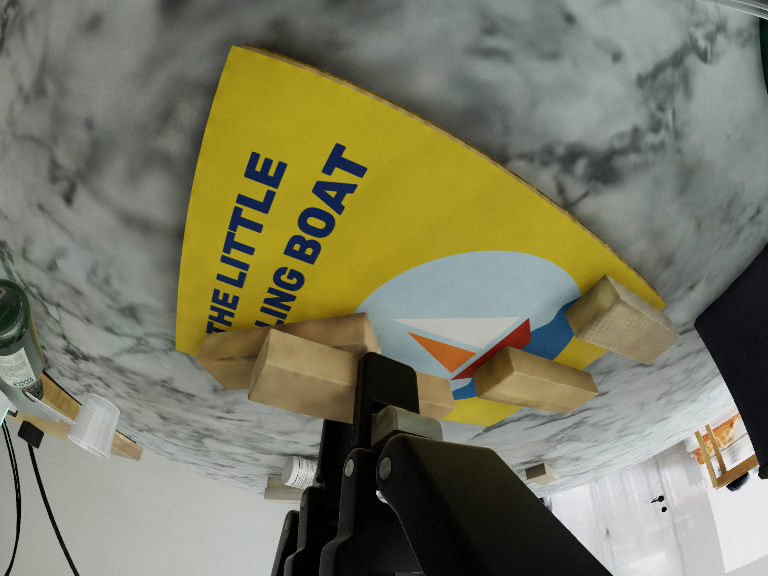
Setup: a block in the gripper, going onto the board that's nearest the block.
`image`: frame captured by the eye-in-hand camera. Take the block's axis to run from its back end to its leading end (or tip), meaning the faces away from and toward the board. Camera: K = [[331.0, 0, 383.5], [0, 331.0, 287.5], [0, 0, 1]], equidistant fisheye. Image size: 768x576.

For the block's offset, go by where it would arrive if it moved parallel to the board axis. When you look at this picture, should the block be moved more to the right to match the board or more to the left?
right
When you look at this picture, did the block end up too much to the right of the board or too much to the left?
left
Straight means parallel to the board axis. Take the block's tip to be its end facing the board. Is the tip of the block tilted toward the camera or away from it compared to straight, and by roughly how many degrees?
Away from the camera, 4°
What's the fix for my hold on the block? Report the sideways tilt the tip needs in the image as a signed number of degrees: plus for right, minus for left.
6°
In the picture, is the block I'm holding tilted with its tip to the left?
Yes
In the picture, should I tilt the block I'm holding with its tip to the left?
No
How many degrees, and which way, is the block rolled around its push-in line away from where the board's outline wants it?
3° clockwise.
